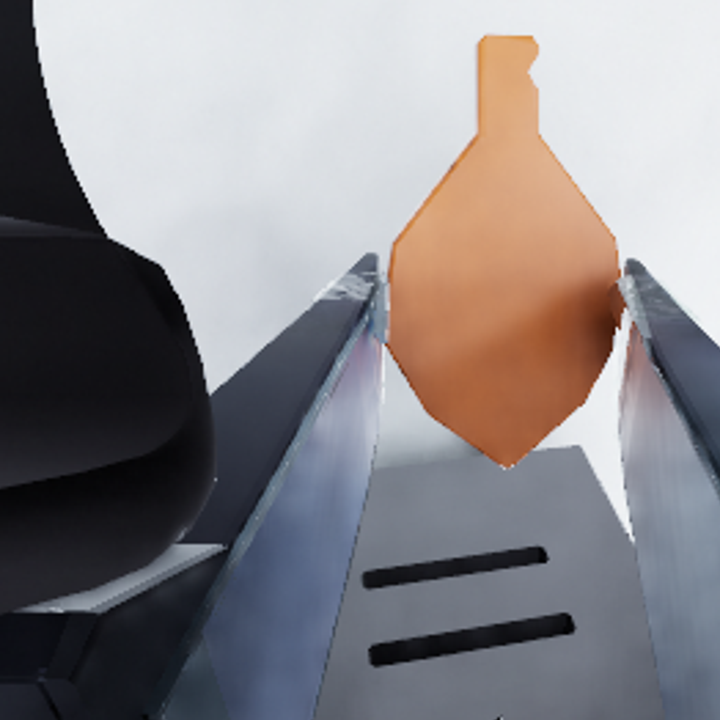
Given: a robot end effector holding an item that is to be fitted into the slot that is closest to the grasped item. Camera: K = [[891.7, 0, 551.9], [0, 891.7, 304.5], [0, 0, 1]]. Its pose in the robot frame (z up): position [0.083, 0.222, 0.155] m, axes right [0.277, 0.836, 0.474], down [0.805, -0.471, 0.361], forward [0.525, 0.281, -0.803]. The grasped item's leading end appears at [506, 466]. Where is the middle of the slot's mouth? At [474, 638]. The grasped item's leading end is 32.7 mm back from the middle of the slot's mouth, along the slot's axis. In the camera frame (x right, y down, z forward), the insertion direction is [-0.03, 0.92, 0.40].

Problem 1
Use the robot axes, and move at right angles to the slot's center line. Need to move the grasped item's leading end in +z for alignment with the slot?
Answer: No
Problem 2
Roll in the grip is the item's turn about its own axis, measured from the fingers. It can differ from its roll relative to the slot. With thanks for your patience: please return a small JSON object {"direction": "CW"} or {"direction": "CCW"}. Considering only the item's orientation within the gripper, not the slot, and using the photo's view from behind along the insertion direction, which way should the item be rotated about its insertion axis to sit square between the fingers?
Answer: {"direction": "CW"}
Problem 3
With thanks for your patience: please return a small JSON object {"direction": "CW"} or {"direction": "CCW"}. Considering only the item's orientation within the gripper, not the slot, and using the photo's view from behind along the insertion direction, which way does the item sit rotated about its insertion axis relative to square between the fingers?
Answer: {"direction": "CCW"}
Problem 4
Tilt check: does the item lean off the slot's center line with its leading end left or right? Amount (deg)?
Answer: 0°
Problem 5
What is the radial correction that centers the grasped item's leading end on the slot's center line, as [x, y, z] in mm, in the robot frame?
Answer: [-1.2, -3.4, -3.5]
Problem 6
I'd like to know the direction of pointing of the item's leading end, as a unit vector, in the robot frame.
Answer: [0.89, -0.42, 0.20]
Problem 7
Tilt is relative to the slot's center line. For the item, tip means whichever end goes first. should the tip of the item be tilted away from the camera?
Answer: yes
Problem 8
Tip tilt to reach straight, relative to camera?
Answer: 12° away from the camera.
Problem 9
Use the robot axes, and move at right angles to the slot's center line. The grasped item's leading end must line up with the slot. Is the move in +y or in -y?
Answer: -y
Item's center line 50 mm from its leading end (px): [506, 97]
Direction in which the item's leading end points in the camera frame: [-0.01, 0.98, 0.19]
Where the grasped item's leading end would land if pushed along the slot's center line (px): [504, 646]
